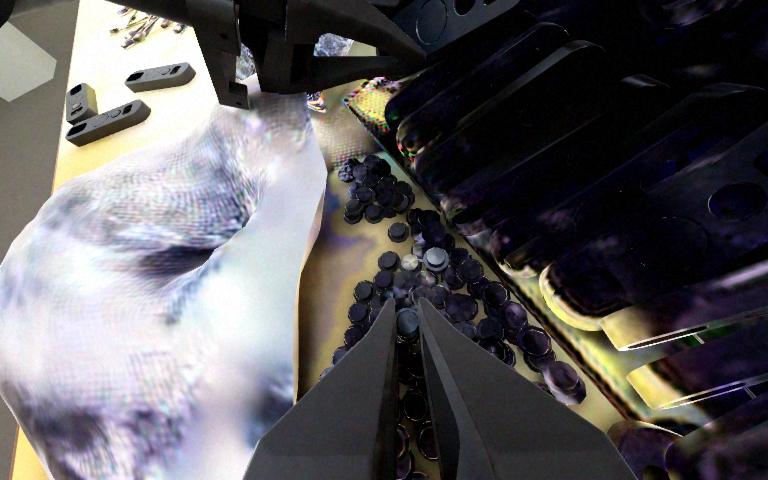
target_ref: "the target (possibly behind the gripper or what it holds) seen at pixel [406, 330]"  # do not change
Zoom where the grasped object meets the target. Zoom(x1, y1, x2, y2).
zoom(360, 280, 460, 380)
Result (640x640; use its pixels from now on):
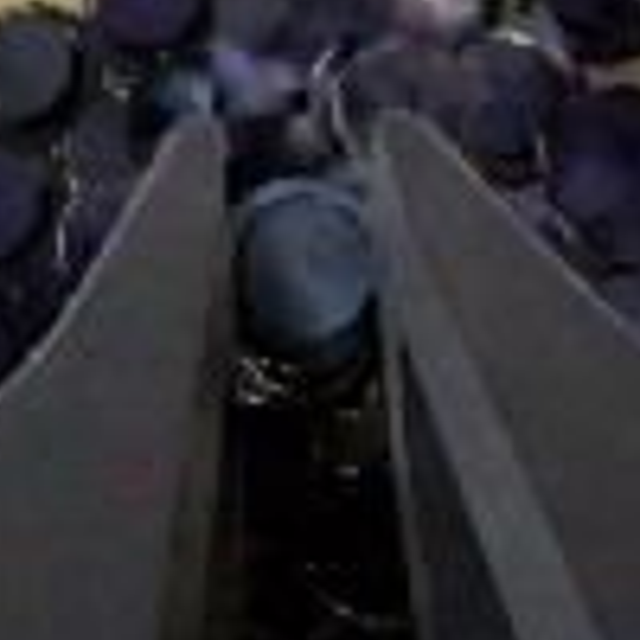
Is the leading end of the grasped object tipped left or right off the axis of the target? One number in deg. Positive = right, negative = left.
-9
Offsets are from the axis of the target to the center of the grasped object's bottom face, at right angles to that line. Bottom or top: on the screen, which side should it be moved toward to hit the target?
bottom
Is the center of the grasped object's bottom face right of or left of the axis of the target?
right
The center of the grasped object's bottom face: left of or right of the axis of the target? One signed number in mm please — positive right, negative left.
+1.0
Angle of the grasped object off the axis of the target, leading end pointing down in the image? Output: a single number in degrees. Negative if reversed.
-4
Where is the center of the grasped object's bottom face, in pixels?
(302, 273)
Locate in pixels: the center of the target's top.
(300, 324)
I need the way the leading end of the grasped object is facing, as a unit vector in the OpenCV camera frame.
[0.05, 0.38, 0.92]
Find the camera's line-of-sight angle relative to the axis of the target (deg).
10
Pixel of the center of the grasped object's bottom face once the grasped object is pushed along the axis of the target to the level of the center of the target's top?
(312, 286)
